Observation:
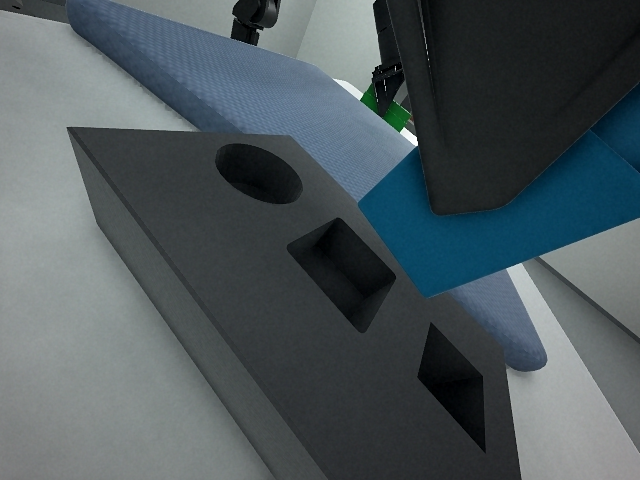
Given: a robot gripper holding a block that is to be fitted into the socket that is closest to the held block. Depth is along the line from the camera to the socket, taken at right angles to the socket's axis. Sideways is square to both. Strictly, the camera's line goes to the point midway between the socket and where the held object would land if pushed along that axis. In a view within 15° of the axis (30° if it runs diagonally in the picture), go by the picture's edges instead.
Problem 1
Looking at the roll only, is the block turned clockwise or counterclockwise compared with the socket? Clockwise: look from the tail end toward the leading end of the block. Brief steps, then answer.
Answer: Across its leading end, its midline runs from (380, 196) to (442, 277)
Matched to the socket, that would run from (377, 197) to (443, 273)
So it's rolled about 9° clockwise
Answer: clockwise
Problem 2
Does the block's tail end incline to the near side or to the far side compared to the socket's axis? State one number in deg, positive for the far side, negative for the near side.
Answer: -2
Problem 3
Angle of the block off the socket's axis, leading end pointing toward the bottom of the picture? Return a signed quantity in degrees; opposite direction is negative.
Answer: -5
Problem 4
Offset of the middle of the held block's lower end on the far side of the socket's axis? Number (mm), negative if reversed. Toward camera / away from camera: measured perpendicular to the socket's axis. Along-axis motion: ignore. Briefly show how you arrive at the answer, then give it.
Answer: Leading end at (409, 235), socket at (348, 263)
Gap along the axis ≈ 23.6 mm
Pushed straight in, it lands at (364, 270)
Its miss has a component of 7.9 px to the far side
Scale that way ≈ 1.56 px/mm
Offset = 7.9 / 1.56 = 5.1 mm
Answer: 5.1
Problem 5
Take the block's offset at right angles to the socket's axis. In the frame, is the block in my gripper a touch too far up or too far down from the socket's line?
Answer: down
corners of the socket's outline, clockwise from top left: (283, 246), (339, 216), (397, 276), (362, 337)
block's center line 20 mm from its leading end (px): (472, 194)
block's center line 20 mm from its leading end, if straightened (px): (467, 189)
